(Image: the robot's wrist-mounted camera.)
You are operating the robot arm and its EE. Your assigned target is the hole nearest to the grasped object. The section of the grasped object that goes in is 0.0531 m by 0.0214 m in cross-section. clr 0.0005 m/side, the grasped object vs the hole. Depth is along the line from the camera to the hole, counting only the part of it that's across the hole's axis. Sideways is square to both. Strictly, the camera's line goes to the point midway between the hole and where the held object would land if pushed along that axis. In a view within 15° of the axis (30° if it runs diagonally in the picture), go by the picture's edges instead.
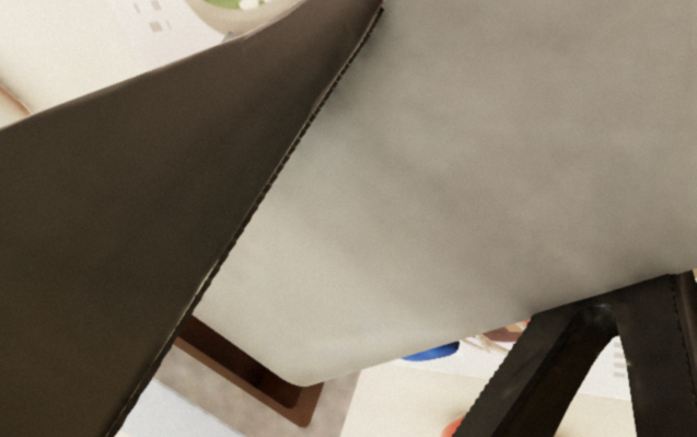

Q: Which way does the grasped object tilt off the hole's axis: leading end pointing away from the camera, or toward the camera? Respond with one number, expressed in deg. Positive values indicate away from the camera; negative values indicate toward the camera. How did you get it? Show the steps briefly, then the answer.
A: Leading end at [230, 295]
50 mm back along its center line: [351, 217]
If it were straight, that would be at [357, 221]
The difference has a component of 3.2 px toward the camera
At about 3.87 px/mm, that's 3.2 / 3.87 = 0.8 mm
Its back end leans asin(0.8 / 50) = 1° that way, so its leading end points away from the camera
Final answer: 1

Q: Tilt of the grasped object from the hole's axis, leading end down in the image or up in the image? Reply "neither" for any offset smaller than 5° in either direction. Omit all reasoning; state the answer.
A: neither

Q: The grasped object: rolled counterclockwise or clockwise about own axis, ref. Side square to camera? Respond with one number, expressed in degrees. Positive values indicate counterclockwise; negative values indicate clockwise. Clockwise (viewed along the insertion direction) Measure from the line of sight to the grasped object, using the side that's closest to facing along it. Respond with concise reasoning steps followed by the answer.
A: Across its leading end, its midline runs from [147, 235] to [307, 352]
Square to the camera, that would run from [176, 210] to [284, 383]
So it's rolled about 25° counterclockwise
Final answer: 25

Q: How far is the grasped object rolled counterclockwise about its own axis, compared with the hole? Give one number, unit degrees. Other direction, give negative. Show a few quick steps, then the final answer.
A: Across its leading end, its midline runs from [147, 235] to [307, 352]
Matched to the hole, that would run from [145, 238] to [308, 349]
So it's rolled about 2° clockwise
Final answer: -2

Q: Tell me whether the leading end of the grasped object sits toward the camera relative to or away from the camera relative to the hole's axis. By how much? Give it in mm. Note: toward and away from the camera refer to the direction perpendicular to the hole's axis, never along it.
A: 2.0 mm away

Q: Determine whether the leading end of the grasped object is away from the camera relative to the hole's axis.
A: Yes
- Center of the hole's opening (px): [223, 314]
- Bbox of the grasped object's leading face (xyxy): [123, 204, 322, 388]
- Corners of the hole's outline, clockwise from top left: [154, 216], [322, 335], [293, 412], [107, 289]
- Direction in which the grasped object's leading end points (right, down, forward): [-0.50, 0.39, 0.77]
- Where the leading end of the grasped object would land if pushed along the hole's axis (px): [223, 299]
